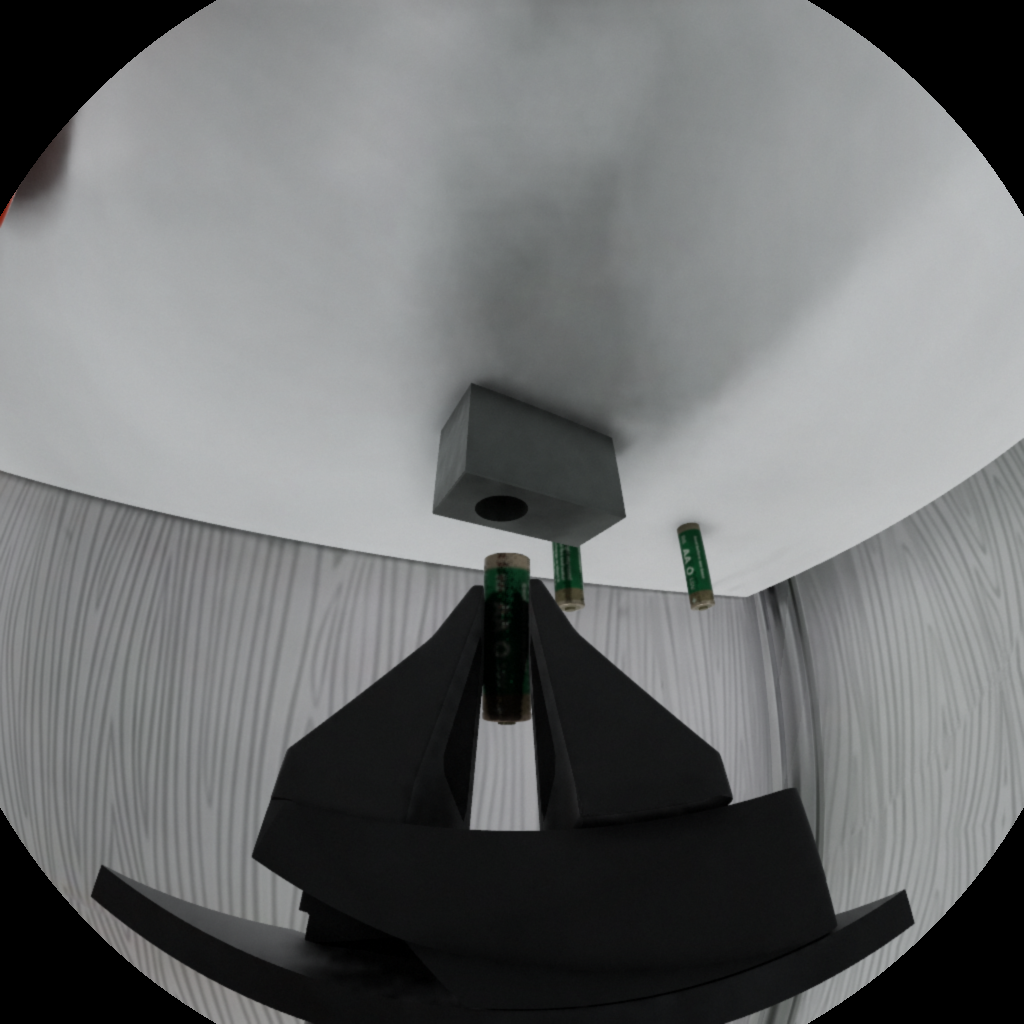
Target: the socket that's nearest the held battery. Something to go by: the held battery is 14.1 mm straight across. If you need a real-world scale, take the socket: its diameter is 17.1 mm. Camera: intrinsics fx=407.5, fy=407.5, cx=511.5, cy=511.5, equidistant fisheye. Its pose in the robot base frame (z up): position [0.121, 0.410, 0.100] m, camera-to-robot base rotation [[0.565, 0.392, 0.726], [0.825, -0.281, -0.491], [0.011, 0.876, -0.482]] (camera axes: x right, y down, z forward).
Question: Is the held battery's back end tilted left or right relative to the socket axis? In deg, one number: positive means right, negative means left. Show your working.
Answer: Leading end at (507, 557)
50 mm back along its center line: (506, 723)
If it were straight, that would be at (508, 724)
The difference has a component of 1.6 px left
At about 3.59 px/mm, that's 1.6 / 3.59 = 0.4 mm
Its back end leans asin(0.4 / 50) = 0° that way
Answer: 0
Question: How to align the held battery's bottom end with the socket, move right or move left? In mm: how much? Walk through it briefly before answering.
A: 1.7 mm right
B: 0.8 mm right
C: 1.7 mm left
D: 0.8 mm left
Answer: Leading end at (507, 557), socket at (501, 509)
Gap along the axis ≈ 15.9 mm
Pushed straight in, it lands at (506, 512)
Its miss has a component of 5.2 px right
Scale that way ≈ 3.1 px/mm
Offset = 5.2 / 3.1 = 1.7 mm
Answer: C
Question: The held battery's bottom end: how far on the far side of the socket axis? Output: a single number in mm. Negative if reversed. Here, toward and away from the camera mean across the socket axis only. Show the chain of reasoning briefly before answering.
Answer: Leading end at (507, 557), socket at (501, 509)
Gap along the axis ≈ 15.9 mm
Pushed straight in, it lands at (506, 512)
Its miss has a component of 3.1 px farther from the camera
Scale that way ≈ 1.5 px/mm
Offset = 3.1 / 1.5 = 2.1 mm
Answer: 2.1
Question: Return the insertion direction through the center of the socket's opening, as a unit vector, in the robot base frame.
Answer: [0.00, 0.00, -1.00]
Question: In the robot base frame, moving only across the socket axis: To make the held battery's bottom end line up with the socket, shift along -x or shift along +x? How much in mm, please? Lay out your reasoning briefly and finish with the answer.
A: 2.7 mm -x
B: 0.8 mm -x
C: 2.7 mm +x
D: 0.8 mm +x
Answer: Move right ≈ -1.7 mm, along [0.58, 0.82, 0.00]
Move farther from the camera ≈ -2.1 mm, along [0.82, -0.58, 0.00]
x: -1.7 × 0.58 + -2.1 × 0.82 = -2.7 mm
Answer: A
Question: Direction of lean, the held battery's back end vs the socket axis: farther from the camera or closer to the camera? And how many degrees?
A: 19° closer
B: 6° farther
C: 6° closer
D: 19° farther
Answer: B
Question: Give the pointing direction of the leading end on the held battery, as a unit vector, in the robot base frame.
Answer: [-0.08, 0.07, -0.99]
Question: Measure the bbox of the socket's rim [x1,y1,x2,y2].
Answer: [474, 495, 528, 521]
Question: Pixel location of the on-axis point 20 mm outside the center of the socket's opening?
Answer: (501, 567)
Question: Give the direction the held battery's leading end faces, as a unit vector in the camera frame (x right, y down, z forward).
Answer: [0.00, -0.92, 0.39]
